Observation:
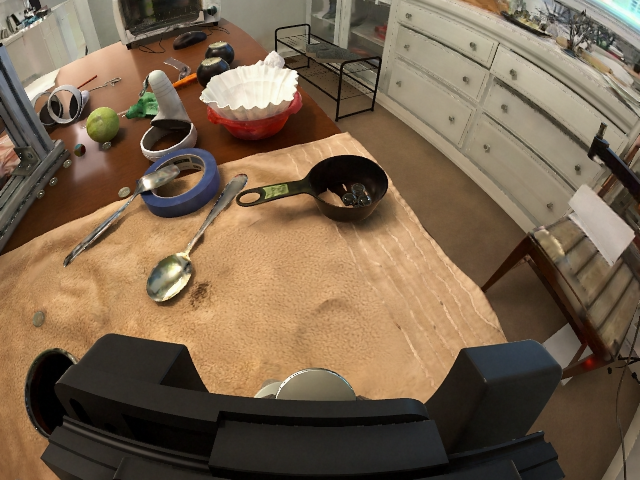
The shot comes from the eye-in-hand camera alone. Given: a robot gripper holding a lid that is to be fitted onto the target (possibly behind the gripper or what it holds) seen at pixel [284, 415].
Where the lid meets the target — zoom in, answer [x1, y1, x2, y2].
[170, 230, 420, 480]
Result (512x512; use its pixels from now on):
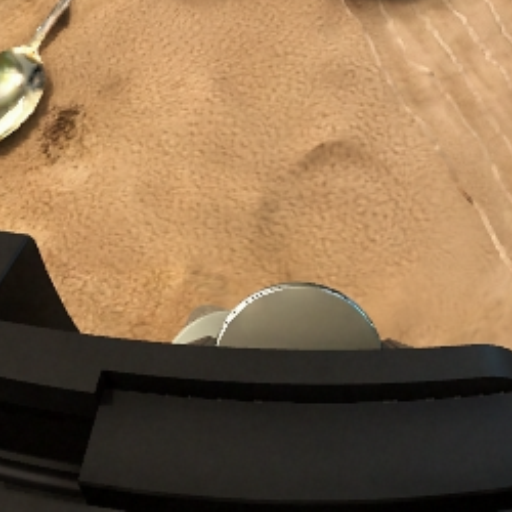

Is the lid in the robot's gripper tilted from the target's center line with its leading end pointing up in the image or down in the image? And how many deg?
Can't tell exactly from this view: probably between 22° up and 10° down. A closer look or another angle would help.

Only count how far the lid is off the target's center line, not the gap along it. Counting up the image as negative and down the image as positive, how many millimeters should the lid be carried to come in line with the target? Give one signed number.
+4 mm

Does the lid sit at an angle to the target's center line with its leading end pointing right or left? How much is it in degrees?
Hard to tell from this view: somewhere between 4° left and 29° right. A closer look or another angle would help.

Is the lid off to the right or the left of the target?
It's off to the right.
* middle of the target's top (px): (233, 379)
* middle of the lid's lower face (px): (298, 363)
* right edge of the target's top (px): (308, 380)
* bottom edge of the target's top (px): (231, 450)
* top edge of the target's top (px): (235, 308)
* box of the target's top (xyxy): [160, 309, 307, 449]
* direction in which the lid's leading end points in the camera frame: [-0.02, 0.42, 0.91]

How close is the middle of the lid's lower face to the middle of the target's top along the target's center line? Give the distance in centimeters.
Unclear from nearly end-on: about 0 to 1.2 cm. A side view would settle it.
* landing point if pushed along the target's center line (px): (297, 364)
